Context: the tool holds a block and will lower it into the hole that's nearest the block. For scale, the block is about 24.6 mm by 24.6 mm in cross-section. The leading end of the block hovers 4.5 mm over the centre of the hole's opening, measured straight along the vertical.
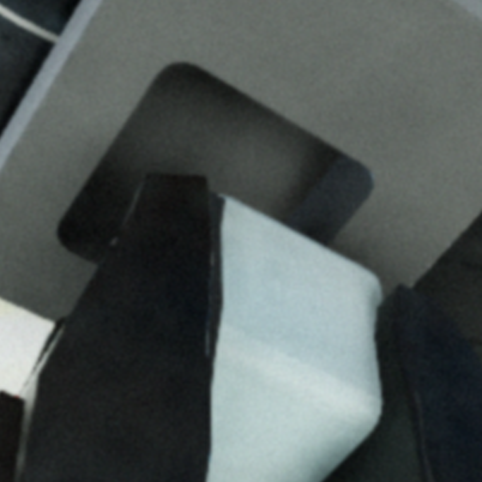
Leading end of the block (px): [249, 293]
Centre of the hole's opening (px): [214, 209]
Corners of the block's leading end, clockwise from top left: [214, 181], [386, 272], [278, 388], [118, 313]
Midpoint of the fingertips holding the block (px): [261, 310]
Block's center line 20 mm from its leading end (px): [240, 415]
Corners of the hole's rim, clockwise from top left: [172, 50], [385, 177], [247, 338], [47, 240]
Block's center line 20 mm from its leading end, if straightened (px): [255, 408]
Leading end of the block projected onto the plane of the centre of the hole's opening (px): [248, 271]
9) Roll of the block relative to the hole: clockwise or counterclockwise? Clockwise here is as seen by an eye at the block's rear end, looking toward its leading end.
Counterclockwise
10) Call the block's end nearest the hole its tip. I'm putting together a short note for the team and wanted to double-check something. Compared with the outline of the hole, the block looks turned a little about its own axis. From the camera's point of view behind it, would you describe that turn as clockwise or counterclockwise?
Counterclockwise
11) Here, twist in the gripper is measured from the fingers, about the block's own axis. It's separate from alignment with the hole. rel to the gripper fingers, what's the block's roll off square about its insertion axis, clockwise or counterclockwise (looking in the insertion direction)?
clockwise
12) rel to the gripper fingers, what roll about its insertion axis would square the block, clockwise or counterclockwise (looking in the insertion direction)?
counterclockwise
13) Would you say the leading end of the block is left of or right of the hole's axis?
Right
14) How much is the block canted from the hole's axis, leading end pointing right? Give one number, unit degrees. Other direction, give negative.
5
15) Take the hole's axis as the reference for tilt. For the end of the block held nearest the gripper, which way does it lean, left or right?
left
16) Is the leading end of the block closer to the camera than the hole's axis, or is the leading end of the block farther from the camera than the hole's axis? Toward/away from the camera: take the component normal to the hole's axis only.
Farther
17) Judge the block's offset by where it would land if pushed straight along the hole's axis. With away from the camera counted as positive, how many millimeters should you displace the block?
-9.6 mm
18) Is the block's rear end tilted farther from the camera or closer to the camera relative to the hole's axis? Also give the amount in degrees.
Farther, 3 degrees
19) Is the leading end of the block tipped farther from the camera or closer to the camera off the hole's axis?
Closer
